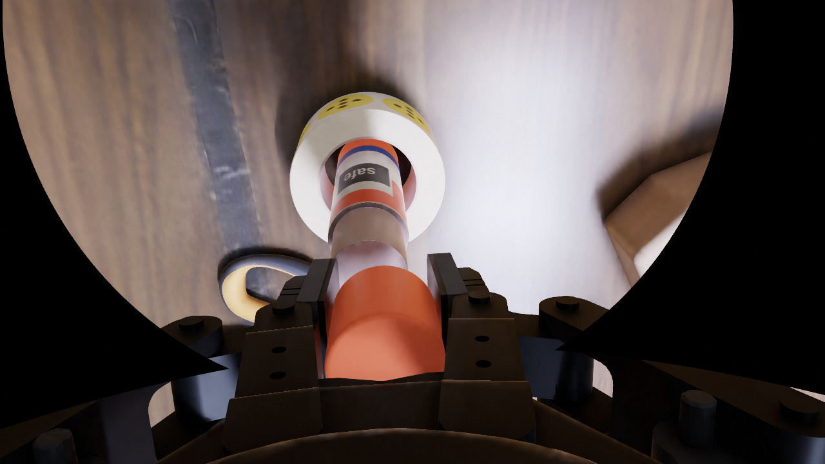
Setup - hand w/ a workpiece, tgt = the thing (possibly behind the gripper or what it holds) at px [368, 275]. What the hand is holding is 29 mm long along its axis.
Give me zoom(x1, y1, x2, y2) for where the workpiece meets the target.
zoom(230, 174, 520, 464)
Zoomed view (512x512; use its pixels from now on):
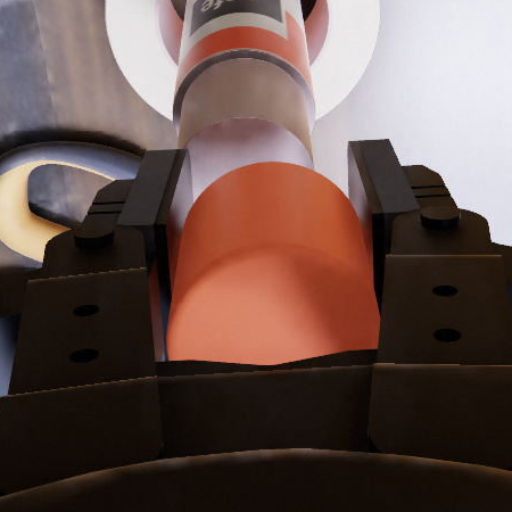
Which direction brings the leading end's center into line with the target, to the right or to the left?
Left
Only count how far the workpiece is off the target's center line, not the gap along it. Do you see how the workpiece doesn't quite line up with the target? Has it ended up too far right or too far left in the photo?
It's ended up too far right.
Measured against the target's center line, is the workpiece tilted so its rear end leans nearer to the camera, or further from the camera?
Nearer
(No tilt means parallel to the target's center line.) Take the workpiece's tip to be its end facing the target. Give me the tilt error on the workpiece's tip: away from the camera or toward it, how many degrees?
Away from the camera, 10°
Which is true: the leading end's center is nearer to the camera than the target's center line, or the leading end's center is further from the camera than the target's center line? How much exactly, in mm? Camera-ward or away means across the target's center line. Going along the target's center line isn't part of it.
2.1 mm nearer
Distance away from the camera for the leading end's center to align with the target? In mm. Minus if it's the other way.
2.1
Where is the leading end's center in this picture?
(272, 246)
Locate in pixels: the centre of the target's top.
(244, 179)
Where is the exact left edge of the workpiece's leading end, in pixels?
(181, 249)
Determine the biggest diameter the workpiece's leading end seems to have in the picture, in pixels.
181
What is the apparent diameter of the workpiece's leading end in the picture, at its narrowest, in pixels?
165
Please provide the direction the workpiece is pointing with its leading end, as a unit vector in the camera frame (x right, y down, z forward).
[-0.06, -0.29, 0.95]
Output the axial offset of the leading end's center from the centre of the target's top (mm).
23.0
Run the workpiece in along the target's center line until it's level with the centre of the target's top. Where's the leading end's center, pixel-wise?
(268, 168)
